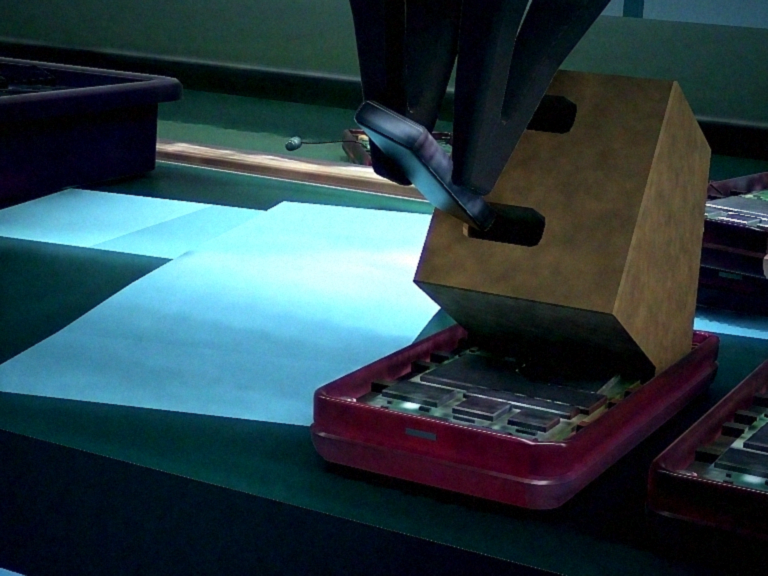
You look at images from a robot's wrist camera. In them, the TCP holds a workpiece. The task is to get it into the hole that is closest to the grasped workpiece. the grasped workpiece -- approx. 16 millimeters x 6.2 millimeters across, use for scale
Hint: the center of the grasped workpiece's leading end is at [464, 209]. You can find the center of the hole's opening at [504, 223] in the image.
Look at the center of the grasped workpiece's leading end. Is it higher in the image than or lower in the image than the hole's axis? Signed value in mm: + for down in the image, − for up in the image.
-2.8
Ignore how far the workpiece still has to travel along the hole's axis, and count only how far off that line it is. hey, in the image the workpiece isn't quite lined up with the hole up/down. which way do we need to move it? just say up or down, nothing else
down
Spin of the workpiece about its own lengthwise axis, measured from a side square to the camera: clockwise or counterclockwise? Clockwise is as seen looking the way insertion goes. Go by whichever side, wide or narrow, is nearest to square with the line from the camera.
Counterclockwise
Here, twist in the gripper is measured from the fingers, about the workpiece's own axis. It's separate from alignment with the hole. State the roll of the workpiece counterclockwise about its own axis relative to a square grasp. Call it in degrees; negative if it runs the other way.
-19
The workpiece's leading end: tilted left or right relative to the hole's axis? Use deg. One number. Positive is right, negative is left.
-1
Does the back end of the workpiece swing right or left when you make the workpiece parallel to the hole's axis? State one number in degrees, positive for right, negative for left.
-1
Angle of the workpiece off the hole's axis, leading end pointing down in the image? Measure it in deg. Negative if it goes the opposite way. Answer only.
-1
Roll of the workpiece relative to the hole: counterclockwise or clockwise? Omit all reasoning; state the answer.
Clockwise
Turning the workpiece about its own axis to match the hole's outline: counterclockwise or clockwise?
Counterclockwise
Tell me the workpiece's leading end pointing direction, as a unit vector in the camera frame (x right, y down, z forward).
[0.37, 0.32, 0.87]
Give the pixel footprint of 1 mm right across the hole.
4.5
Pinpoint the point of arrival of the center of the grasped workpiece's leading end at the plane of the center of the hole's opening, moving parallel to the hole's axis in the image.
[471, 216]
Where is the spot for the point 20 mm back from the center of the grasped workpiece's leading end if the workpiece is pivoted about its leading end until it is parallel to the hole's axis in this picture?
[432, 173]
